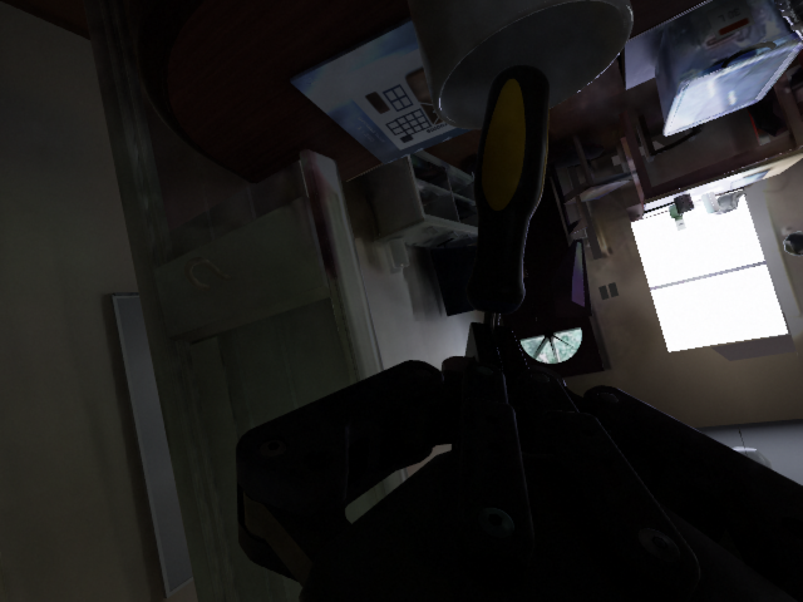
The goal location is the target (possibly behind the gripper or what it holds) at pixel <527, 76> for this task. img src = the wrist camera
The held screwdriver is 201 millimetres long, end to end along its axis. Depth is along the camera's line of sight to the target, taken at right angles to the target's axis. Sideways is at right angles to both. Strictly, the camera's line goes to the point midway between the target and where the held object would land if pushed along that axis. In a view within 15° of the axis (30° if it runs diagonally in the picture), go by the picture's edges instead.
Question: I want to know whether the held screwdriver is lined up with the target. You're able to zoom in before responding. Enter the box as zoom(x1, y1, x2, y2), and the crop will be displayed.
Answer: zoom(330, 0, 760, 430)
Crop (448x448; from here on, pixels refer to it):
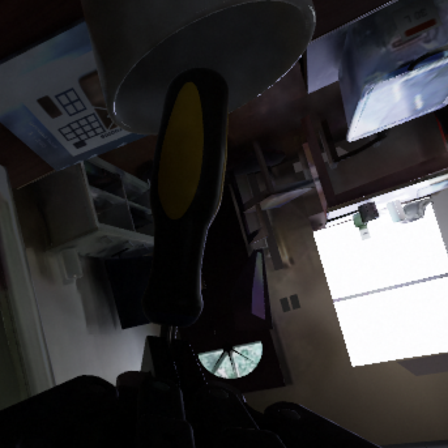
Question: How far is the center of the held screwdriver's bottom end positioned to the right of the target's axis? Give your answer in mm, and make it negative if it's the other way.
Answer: -2.2
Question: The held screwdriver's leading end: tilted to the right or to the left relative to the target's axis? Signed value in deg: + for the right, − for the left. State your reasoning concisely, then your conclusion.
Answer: Leading end at (198, 77)
50 mm back along its center line: (183, 202)
If it were straight, that would be at (232, 197)
The difference has a component of 48.1 px to the left
At about 2.76 px/mm, that's 48.1 / 2.76 = 17.4 mm
Its rear end leans asin(17.4 / 50) = 20° that way, so its leading end points to the right
Answer: 20
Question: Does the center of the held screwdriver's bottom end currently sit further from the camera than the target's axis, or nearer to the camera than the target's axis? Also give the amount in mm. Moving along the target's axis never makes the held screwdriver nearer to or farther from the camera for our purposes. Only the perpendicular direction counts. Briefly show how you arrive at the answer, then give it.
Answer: Leading end at (198, 77), target at (205, 80)
Gap along the axis ≈ 2.2 mm
Pushed straight in, it lands at (197, 71)
Its miss has a component of 11.1 px nearer to the camera
Scale that way ≈ 1.25 px/mm
Offset = 11.1 / 1.25 = 8.9 mm
Answer: 8.9 mm nearer
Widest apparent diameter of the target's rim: 212 px
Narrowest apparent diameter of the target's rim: 93 px
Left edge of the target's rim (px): (119, 120)
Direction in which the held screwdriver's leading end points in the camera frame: [0.12, -0.99, 0.02]
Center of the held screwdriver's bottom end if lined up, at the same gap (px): (207, 85)
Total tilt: 21 degrees
